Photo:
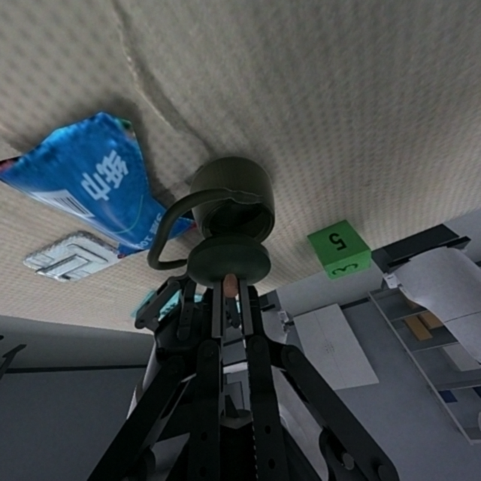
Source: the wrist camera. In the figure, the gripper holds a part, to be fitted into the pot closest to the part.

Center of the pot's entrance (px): [238, 229]
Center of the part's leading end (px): [229, 255]
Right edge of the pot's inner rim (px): [272, 224]
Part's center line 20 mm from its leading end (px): [230, 276]
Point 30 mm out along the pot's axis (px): [243, 253]
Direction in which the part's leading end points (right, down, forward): [-0.08, -0.75, 0.66]
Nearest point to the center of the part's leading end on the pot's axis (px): [244, 257]
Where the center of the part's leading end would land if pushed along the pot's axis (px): [225, 227]
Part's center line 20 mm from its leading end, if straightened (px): [232, 276]
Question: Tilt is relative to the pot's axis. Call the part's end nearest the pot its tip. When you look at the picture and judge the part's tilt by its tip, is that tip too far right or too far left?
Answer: The tip is too far right.
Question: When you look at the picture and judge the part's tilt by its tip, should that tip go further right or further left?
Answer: The tip should go further left.
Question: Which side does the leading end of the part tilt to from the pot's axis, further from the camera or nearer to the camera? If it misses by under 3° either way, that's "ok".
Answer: ok
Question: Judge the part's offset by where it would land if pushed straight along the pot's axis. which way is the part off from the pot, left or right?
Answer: left
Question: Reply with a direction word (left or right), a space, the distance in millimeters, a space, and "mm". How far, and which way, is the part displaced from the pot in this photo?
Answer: left 12.7 mm
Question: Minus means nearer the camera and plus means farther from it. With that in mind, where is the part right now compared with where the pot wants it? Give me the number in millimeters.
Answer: -7.1 mm
